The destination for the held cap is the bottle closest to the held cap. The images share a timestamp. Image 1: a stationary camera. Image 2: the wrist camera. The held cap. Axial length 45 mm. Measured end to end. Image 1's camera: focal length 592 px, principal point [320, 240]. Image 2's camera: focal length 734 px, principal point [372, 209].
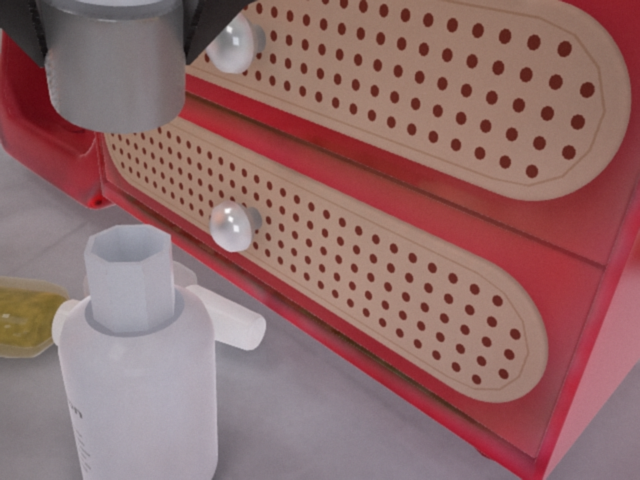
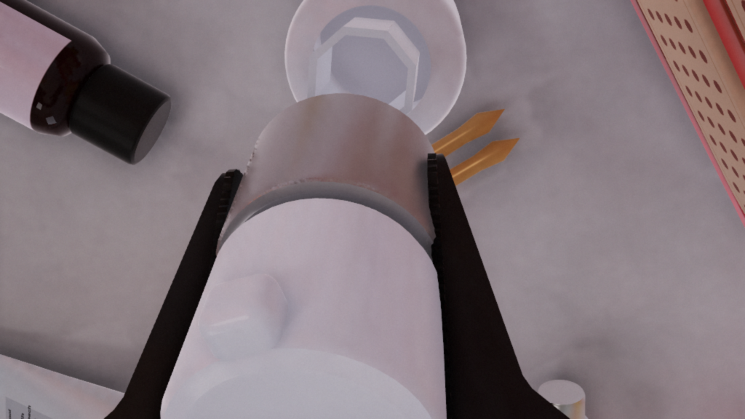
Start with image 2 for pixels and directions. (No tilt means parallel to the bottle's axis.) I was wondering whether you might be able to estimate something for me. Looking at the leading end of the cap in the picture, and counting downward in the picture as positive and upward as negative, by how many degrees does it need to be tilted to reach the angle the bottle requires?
+13°
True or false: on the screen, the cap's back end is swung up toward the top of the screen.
False
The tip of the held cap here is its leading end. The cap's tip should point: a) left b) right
b
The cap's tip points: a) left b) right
a
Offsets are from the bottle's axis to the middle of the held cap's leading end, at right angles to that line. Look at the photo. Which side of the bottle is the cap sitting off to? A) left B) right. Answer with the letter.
B
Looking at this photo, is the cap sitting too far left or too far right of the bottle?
It's sitting too far right.
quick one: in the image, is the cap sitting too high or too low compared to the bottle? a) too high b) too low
b
